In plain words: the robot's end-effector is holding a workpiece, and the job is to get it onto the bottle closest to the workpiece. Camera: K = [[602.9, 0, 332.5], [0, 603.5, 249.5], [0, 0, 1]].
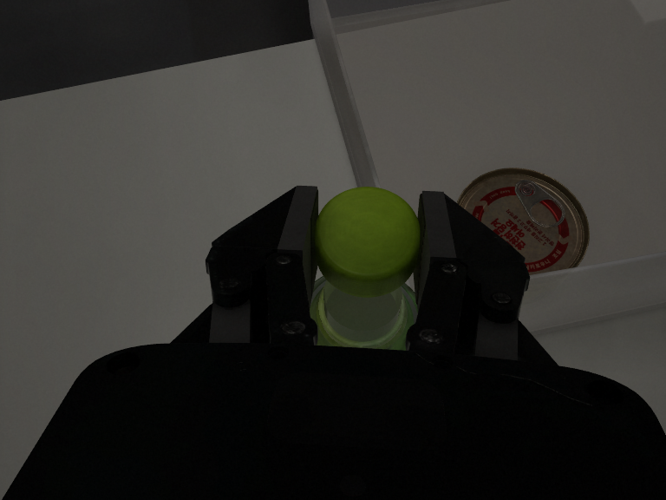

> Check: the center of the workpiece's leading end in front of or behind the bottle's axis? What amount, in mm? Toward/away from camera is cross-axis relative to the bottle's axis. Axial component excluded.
Behind, 4 mm
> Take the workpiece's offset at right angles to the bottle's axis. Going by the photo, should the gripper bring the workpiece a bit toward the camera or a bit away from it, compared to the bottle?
A bit toward the camera, 4 mm.
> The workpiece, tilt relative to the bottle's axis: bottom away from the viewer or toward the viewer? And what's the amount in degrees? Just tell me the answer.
Away, 1°
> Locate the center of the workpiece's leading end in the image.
(366, 249)
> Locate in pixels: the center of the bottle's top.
(362, 293)
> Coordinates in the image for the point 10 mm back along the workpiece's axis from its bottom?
(367, 233)
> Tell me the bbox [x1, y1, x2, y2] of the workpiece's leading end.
[315, 204, 418, 297]
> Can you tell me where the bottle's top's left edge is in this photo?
(323, 290)
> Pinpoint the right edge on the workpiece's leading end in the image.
(418, 253)
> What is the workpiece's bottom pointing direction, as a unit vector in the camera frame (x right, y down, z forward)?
[0.03, 0.43, 0.90]
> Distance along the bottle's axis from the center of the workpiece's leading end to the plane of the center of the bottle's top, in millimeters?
25 mm
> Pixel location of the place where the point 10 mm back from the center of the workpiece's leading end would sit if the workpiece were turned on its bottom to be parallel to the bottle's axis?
(367, 233)
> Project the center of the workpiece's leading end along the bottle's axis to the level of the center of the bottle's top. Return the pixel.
(363, 283)
